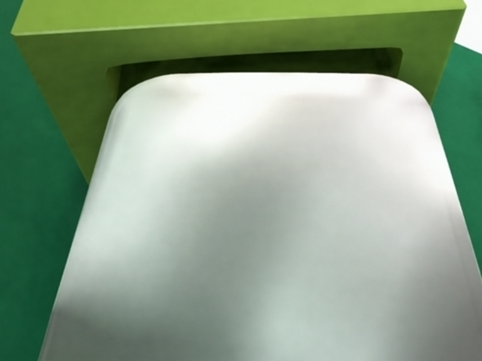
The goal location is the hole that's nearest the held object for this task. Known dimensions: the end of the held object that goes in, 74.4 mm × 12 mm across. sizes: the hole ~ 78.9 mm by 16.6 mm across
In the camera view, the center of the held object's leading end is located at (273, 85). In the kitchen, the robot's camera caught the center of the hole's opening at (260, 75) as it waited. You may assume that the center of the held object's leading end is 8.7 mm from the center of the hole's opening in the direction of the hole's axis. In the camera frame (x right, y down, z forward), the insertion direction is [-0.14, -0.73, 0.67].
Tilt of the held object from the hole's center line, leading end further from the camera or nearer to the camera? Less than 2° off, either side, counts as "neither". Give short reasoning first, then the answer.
If it were straight, the held object would be seen about 46° from end-on
It's seen about 46° from end-on
Its tail end leans 46 - 46 = 0°
So: neither

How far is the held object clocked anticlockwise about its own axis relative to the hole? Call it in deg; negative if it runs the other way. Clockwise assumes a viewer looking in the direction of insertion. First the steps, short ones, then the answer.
Across its leading end, its midline runs from (155, 86) to (388, 83)
Matched to the hole, that would run from (155, 85) to (387, 84)
So it's rolled about 0°
So: 0

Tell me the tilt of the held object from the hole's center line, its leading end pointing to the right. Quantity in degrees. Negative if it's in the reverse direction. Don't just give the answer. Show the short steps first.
Leading end at (273, 85)
50 mm back along its center line: (276, 283)
If it were straight, that would be at (302, 281)
The difference has a component of 26.5 px to the left
At about 5.52 px/mm, that's 26.5 / 5.52 = 4.8 mm
Its tail end leans asin(4.8 / 50) = 6° that way, so its leading end points to the right
So: +6

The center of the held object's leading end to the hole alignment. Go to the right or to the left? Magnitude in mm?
left, 3.1 mm

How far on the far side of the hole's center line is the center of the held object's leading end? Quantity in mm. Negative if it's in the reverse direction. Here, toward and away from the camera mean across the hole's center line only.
-4.8

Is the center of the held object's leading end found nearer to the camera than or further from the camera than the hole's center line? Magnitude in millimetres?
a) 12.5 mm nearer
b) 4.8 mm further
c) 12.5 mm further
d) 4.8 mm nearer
d
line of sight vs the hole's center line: 45°
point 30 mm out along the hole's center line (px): (271, 167)
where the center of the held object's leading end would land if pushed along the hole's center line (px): (269, 61)
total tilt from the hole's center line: 6°
